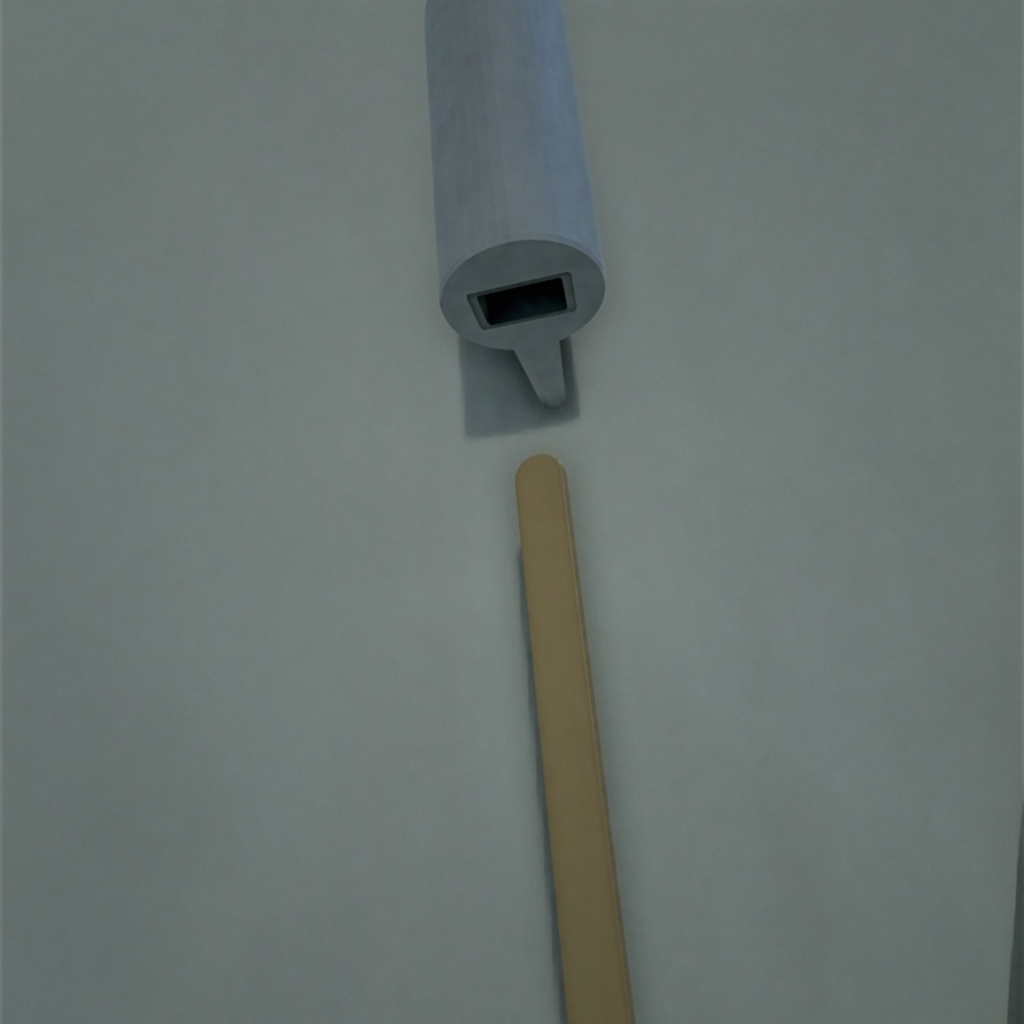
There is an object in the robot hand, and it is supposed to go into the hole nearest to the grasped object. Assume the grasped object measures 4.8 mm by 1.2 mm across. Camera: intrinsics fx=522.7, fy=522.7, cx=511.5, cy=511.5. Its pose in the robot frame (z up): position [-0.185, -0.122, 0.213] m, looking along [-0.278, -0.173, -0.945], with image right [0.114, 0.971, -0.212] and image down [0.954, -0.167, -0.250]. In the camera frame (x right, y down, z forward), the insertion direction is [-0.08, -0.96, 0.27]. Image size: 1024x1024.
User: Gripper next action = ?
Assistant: Roll the object 13 degrees clockwise, as seen from its tail end. Then slide it straight in.
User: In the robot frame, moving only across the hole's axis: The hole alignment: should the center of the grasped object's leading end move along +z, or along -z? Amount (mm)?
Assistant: 0 mm
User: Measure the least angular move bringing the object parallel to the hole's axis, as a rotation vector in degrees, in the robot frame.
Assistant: [0, 0, 0]
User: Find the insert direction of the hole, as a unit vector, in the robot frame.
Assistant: [-1.00, 0.03, 0.00]
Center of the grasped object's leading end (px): [538, 456]
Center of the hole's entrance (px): [523, 302]
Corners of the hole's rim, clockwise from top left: [475, 296], [562, 277], [567, 309], [488, 325]
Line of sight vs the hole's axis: 53 degrees
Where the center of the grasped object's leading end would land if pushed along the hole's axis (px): [521, 302]
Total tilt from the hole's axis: 0 degrees
